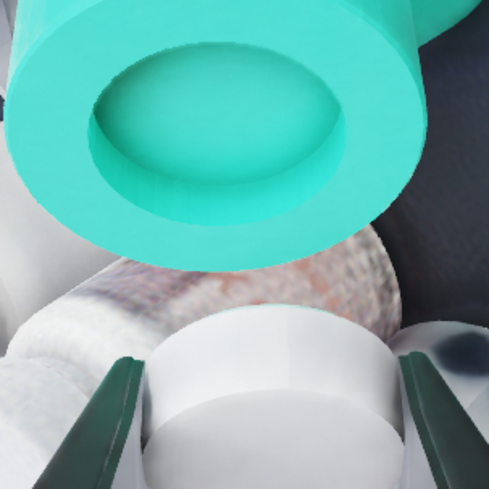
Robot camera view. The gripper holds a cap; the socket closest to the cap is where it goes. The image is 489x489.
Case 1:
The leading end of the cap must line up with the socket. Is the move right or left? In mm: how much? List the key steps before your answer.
Leading end at [271, 376], socket at [218, 140]
Gap along the axis ≈ 29.9 mm
Pushed straight in, it lands at [262, 168]
Its miss has a component of 43.1 px right
Scale that way ≈ 8.6 px/mm
Offset = 43.1 / 8.6 = 5.0 mm
So: 5.0 mm left
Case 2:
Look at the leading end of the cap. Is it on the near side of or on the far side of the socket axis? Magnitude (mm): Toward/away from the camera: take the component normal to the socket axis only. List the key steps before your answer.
Leading end at [271, 376], socket at [218, 140]
Gap along the axis ≈ 29.9 mm
Pushed straight in, it lands at [262, 168]
Its miss has a component of 29.5 px to the far side
Scale that way ≈ 6.0 px/mm
Offset = 29.5 / 6.0 = 4.9 mm
So: 4.9 mm to the far side
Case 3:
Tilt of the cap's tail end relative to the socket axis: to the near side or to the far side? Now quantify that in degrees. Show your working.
If it were straight, the cap would be seen about 55° from end-on
It's seen about 55° from end-on
Its tail end leans 55 - 55 = 0°
So: 0 deg
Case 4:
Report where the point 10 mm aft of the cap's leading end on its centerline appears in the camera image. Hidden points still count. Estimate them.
[273, 459]
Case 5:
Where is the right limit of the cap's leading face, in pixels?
[401, 373]
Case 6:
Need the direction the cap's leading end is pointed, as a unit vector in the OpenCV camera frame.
[-0.05, -0.74, 0.67]
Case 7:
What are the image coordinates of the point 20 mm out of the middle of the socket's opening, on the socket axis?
[220, 273]
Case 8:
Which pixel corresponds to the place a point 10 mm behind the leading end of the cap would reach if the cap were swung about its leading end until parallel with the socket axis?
[274, 458]
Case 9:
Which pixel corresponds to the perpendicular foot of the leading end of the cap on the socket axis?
[221, 349]
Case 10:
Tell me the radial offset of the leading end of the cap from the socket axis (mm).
7.0
